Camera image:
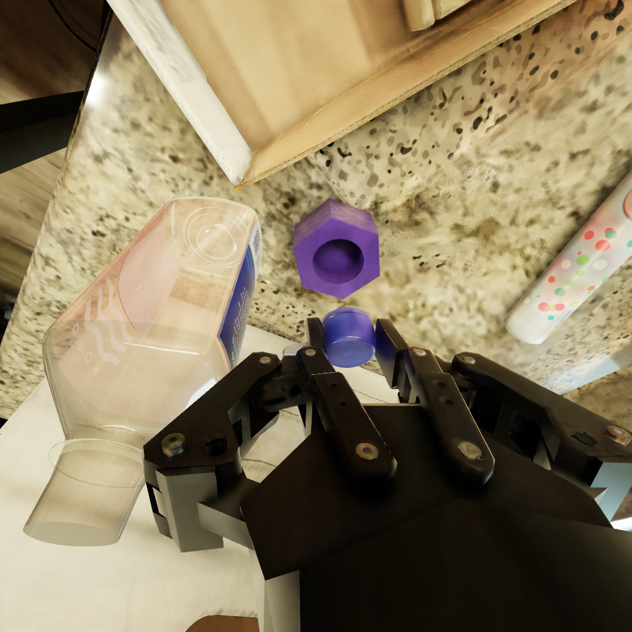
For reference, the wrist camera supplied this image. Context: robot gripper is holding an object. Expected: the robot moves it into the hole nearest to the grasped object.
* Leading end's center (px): (345, 324)
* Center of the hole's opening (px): (338, 262)
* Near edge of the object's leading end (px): (343, 306)
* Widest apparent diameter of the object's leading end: 51 px
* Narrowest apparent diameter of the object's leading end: 33 px
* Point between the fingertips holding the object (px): (347, 332)
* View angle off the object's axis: 49°
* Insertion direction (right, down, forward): [-0.02, -0.65, 0.76]
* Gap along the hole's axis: 36 mm
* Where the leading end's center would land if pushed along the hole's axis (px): (340, 287)
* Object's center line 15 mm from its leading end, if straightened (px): (348, 342)
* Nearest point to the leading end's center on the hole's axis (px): (343, 297)

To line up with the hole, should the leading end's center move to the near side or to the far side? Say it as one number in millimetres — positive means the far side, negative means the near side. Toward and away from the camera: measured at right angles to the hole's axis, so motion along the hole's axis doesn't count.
-20

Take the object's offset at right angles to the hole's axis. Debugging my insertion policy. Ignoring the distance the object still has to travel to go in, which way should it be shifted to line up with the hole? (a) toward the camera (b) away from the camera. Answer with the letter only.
a

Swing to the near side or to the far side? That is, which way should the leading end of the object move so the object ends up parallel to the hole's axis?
Far side

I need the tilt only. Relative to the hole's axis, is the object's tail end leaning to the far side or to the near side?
Far side
